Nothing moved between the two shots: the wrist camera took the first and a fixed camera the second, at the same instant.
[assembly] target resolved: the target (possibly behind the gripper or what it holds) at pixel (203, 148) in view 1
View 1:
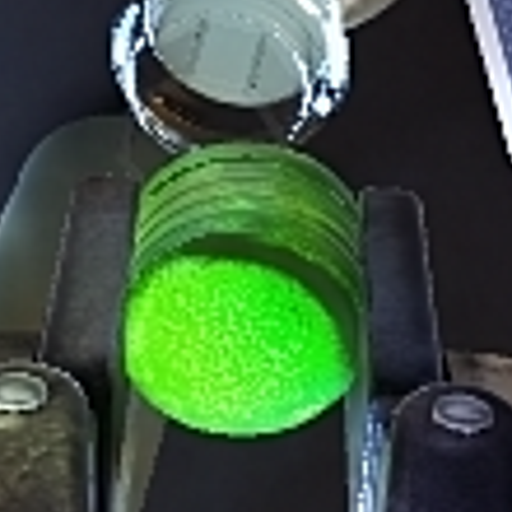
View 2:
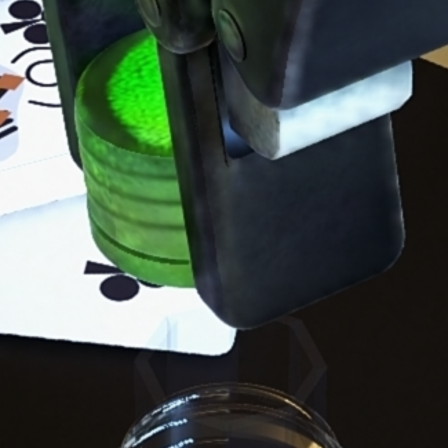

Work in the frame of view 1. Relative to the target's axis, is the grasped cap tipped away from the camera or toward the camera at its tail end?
toward
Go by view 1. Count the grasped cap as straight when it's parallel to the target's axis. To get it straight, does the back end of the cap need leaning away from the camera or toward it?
Away from the camera
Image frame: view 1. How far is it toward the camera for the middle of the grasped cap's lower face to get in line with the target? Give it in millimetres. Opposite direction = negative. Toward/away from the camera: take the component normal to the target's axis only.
0.2
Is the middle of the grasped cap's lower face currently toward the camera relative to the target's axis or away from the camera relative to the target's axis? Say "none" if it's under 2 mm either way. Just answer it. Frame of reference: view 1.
none
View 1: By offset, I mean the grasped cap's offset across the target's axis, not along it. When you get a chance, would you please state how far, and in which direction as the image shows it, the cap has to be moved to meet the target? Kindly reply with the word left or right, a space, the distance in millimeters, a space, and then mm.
left 7.4 mm
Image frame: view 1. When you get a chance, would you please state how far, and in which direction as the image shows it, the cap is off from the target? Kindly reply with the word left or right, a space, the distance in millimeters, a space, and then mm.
right 7.4 mm
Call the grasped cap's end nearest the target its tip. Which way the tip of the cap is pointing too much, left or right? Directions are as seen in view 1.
It points too much to the left.
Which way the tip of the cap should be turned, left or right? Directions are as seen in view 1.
It should be turned to the right.
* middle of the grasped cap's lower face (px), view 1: (246, 243)
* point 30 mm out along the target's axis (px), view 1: (153, 309)
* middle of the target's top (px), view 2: (230, 364)
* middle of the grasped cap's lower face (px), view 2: (211, 215)
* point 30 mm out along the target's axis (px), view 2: (231, 151)
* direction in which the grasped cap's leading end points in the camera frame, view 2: [0.10, 0.78, 0.62]
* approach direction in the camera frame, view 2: [-0.01, 0.73, 0.68]
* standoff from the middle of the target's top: 14.9 mm
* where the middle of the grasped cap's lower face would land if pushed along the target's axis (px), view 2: (211, 318)
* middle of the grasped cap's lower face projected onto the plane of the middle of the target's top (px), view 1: (265, 167)
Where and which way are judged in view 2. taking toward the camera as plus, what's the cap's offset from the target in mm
-7.1 mm
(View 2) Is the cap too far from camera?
Yes
